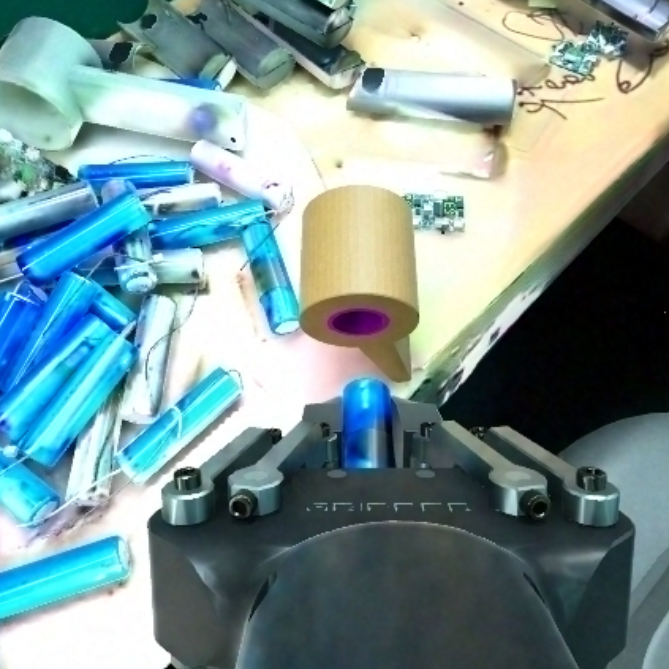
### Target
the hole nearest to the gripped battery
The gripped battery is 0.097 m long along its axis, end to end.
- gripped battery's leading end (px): (366, 391)
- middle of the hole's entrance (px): (358, 323)
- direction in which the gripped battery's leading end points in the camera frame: [0.02, -0.75, 0.66]
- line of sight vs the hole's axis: 63 degrees
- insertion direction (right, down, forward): [0.01, -0.89, 0.45]
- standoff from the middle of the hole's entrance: 30.3 mm
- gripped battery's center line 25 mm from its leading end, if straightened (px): (367, 456)
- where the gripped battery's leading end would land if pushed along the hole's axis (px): (364, 319)
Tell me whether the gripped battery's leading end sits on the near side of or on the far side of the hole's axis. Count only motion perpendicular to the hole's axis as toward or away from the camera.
near side
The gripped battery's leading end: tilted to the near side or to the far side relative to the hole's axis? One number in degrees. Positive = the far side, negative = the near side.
+15
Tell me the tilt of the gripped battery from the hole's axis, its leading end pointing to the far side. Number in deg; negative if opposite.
+15
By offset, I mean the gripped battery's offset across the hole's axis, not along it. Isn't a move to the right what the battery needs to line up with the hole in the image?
No
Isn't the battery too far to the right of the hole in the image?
Yes
